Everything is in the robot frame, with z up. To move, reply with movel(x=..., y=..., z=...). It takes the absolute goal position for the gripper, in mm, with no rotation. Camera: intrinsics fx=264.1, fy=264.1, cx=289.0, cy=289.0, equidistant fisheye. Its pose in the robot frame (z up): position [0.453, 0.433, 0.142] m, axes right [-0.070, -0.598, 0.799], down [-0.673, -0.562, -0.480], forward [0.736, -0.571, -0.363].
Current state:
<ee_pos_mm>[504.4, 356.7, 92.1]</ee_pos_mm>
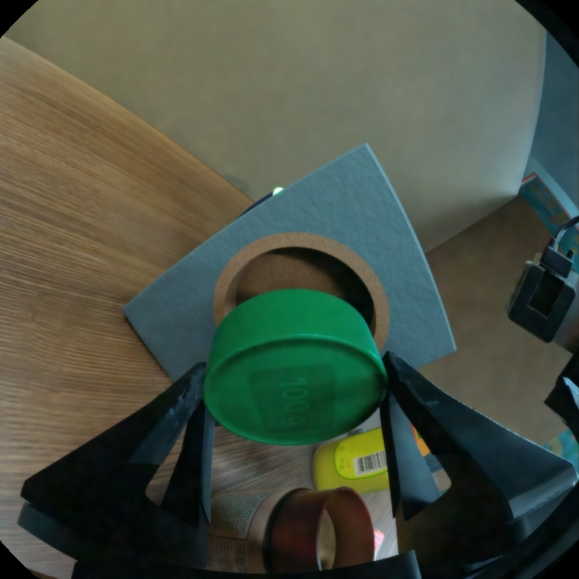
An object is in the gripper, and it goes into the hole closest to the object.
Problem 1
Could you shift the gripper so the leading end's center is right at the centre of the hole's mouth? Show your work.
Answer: Now at [504.4, 356.7, 92.1]
Move by [14.2, 2.2, 5.4]
x: 504.4 + 14.2 = 518.6
y: 356.7 + 2.2 = 358.9
z: 92.1 + 5.4 = 97.5
Answer: movel(x=518.6, y=358.9, z=97.5)
